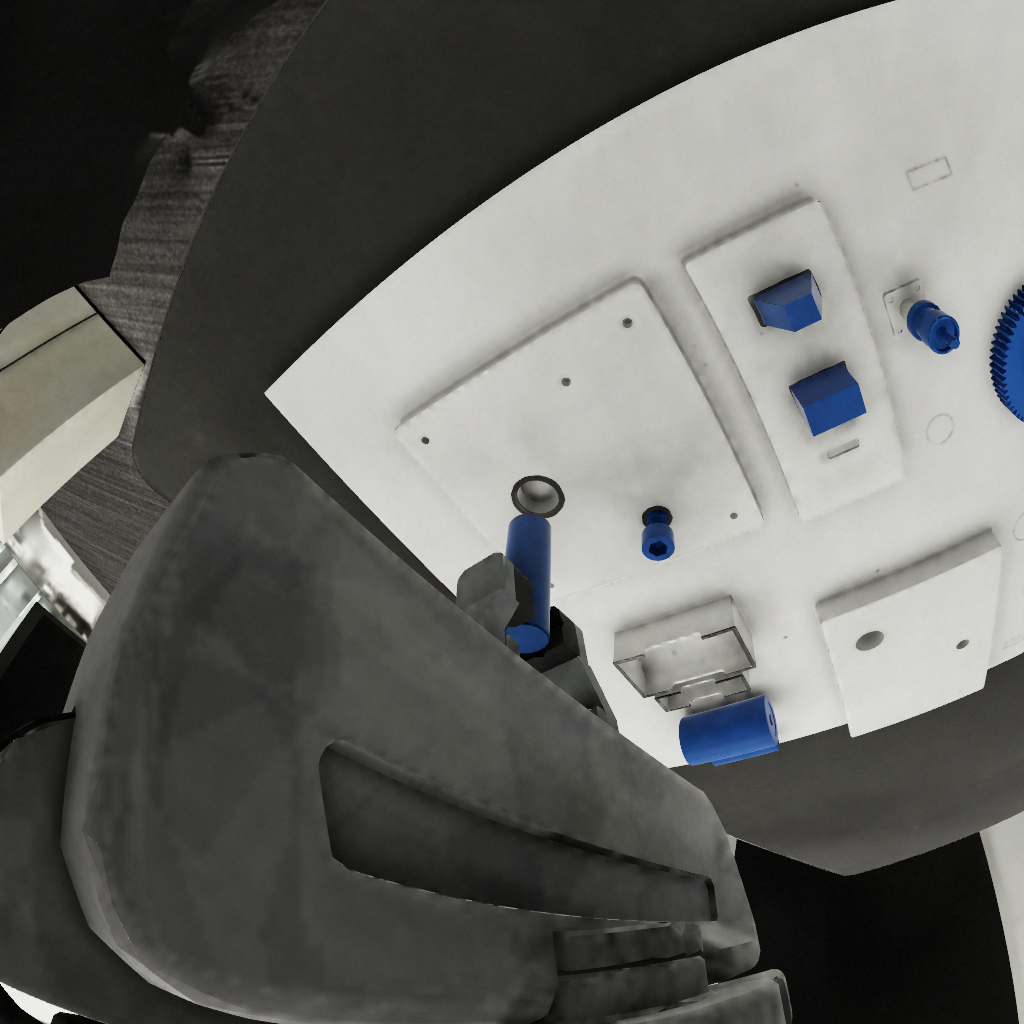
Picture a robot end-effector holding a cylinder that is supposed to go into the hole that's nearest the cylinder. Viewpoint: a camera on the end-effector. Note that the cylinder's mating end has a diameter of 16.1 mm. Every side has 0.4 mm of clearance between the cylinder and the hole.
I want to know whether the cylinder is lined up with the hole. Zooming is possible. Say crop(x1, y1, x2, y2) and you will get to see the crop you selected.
crop(380, 430, 650, 700)
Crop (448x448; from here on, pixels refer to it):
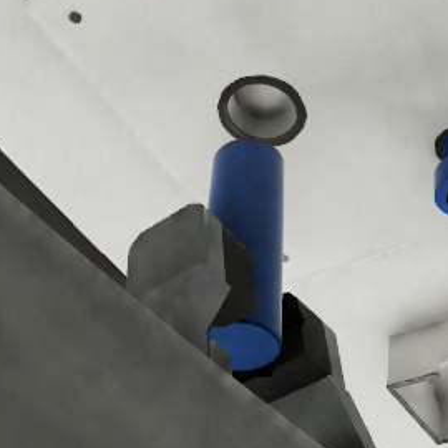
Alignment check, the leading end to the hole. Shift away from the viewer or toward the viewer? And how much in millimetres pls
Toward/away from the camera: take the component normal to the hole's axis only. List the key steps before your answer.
Leading end at (248, 164), hole at (261, 112)
Gap along the axis ≈ 21.5 mm
Pushed straight in, it lands at (262, 106)
Its miss has a component of 5.9 px toward the viewer
Scale that way ≈ 3.25 px/mm
Offset = 5.9 / 3.25 = 1.8 mm
Final answer: 1.8 mm away
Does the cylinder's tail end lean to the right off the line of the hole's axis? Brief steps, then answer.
Leading end at (248, 164)
30 mm back along its center line: (243, 265)
If it were straight, that would be at (224, 262)
The difference has a component of 19.5 px to the right
At about 5.07 px/mm, that's 19.5 / 5.07 = 3.8 mm
Its tail end leans asin(3.8 / 30) = 7° that way, so its leading end points to the left
Final answer: Yes
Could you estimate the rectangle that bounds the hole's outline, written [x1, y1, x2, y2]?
[227, 84, 296, 140]
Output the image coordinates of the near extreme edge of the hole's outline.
(268, 84)
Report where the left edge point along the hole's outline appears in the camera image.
(227, 104)
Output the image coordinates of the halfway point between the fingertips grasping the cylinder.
(236, 278)
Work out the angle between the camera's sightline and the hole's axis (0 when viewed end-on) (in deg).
38
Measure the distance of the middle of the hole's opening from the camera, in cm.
20.7 cm
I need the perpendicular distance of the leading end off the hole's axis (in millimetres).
1.8
